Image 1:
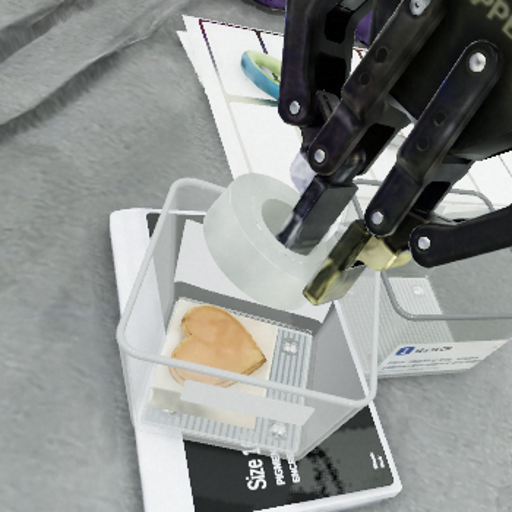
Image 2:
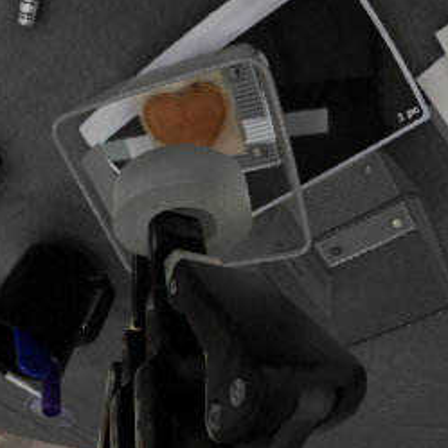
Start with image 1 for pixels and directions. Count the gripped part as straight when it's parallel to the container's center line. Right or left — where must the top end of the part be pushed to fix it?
It must be pushed to the left.
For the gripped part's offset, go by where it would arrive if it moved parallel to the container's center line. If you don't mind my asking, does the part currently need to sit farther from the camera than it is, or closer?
closer
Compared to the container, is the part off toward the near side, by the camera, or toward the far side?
Toward the far side, 2 mm.
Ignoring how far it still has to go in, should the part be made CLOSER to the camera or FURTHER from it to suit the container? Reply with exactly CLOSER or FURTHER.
CLOSER
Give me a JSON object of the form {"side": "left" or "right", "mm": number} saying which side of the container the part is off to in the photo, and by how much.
{"side": "left", "mm": 7}
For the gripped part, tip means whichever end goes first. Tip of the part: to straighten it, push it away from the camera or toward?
Away
